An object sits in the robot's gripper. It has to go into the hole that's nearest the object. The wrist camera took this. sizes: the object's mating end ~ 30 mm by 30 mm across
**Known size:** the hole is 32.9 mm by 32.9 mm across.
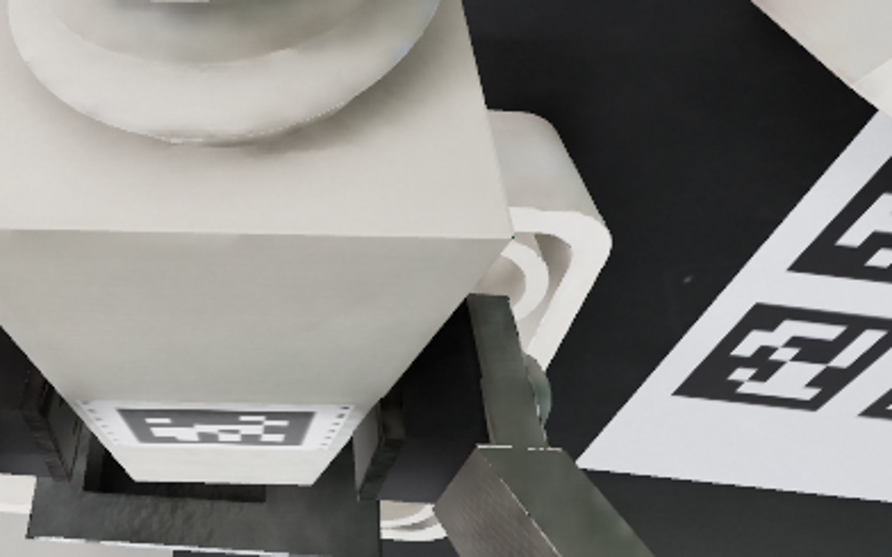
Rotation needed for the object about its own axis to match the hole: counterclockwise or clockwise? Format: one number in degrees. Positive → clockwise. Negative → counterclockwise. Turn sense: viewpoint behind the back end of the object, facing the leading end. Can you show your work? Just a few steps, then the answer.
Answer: Across its leading end, its midline runs from [141, 385] to [309, 389]
Matched to the hole, that would run from [141, 382] to [309, 392]
So it's rolled about 2° counterclockwise
=> 2

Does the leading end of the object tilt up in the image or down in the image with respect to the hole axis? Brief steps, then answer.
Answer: Leading end at [225, 387]
50 mm back along its center line: [224, 289]
If it were straight, that would be at [225, 314]
The difference has a component of 24.6 px up in the image
At about 8.44 px/mm, that's 24.6 / 8.44 = 2.9 mm
Its back end leans asin(2.9 / 50) = 3° that way, so its leading end points down in the image
=> Down

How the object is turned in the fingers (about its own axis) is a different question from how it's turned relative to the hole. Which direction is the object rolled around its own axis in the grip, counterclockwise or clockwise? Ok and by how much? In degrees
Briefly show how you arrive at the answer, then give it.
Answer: Across its leading end, its midline runs from [141, 385] to [309, 389]
Square in the fingers, that would run from [141, 382] to [309, 393]
So it's rolled about 2° counterclockwise
=> Counterclockwise, 2°

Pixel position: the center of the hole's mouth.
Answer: [181, 399]

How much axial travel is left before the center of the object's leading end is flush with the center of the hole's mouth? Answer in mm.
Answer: Hard to tell from nearly end-on: about 6 to 21 mm. A look from the side would settle it.

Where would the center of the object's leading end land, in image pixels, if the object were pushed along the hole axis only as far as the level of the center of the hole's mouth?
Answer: [225, 397]

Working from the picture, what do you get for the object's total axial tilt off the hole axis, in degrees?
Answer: 3°

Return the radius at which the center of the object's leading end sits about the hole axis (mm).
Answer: 8.3 mm
